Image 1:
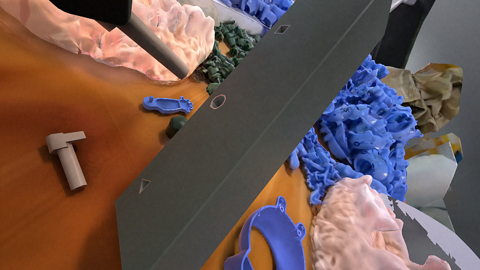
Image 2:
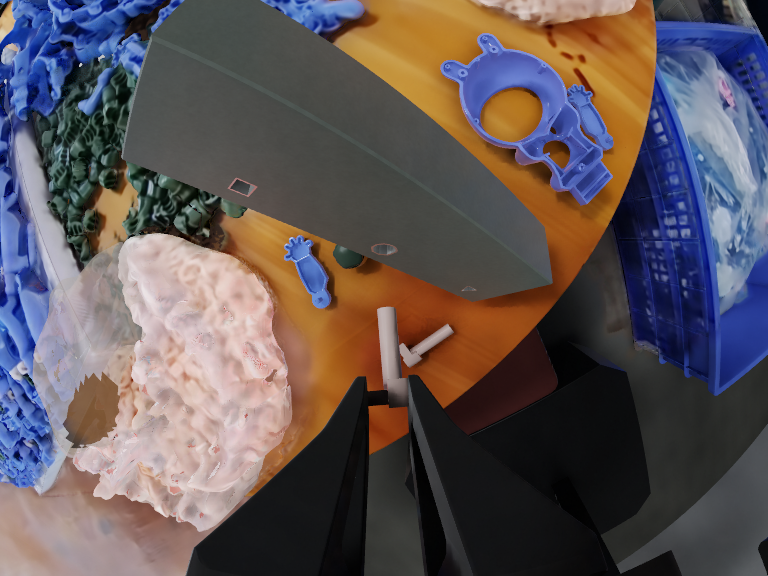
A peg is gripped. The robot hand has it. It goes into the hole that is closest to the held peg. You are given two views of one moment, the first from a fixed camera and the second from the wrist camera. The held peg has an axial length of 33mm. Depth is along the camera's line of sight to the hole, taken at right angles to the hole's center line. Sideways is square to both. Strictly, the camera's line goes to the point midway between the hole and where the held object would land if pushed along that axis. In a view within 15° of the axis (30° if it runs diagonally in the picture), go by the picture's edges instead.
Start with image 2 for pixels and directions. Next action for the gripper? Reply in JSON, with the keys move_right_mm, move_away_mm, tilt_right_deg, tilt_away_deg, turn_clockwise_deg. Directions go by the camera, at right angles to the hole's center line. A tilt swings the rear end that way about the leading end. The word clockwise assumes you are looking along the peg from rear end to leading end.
{"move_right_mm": -1.9, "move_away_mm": -2.2, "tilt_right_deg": -7, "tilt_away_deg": -1, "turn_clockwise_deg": 0}
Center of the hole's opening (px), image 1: (217, 101)
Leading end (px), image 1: (183, 73)
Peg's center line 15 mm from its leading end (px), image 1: (149, 42)
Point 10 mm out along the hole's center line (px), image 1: (205, 87)
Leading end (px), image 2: (386, 309)
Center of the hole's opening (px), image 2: (384, 249)
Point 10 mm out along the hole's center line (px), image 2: (382, 276)
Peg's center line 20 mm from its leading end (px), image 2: (391, 368)
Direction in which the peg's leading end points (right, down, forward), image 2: [-0.08, -0.95, 0.32]
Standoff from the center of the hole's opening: 20.9 mm
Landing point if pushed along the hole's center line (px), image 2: (389, 252)
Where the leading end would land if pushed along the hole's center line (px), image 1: (213, 105)
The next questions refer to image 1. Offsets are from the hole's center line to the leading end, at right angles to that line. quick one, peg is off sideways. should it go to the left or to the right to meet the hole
to the right
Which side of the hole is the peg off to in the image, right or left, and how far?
Left, 2.9 mm
